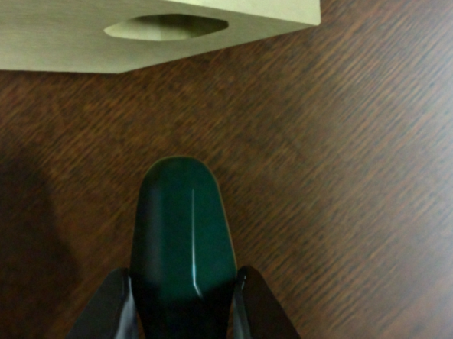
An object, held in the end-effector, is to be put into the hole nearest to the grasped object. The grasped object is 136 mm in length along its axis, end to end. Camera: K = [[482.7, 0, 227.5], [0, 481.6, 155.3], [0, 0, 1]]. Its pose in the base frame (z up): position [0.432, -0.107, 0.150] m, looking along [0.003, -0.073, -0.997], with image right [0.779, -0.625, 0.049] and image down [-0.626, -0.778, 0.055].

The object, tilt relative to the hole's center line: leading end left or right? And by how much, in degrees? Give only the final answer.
right, 1 deg
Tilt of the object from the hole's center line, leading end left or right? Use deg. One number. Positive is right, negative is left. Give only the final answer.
1
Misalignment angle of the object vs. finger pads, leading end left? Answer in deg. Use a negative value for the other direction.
2
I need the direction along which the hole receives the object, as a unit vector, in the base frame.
[0.57, 0.82, 0.00]
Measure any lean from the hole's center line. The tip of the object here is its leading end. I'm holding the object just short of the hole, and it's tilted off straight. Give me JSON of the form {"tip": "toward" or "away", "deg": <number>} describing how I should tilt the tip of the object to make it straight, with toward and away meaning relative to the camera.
{"tip": "toward", "deg": 4}
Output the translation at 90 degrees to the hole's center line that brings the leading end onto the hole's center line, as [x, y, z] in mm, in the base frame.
[0.1, -0.1, 4.5]
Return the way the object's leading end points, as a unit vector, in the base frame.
[0.58, 0.81, -0.07]
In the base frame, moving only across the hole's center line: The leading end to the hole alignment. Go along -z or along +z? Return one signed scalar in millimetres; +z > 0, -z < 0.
4
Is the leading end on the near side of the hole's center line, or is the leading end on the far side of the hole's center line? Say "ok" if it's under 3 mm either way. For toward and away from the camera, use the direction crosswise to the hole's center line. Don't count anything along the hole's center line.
far side
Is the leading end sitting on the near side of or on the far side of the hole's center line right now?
far side
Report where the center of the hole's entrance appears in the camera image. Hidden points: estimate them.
[167, 28]
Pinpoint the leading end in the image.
[177, 155]
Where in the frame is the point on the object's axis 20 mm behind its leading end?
[183, 258]
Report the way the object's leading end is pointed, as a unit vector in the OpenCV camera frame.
[-0.06, -1.00, 0.01]
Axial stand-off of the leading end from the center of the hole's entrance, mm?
23 mm
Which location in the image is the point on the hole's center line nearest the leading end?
[177, 156]
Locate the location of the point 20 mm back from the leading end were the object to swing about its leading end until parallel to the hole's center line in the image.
[185, 256]
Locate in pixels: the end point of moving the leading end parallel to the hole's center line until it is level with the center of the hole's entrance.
[168, 33]
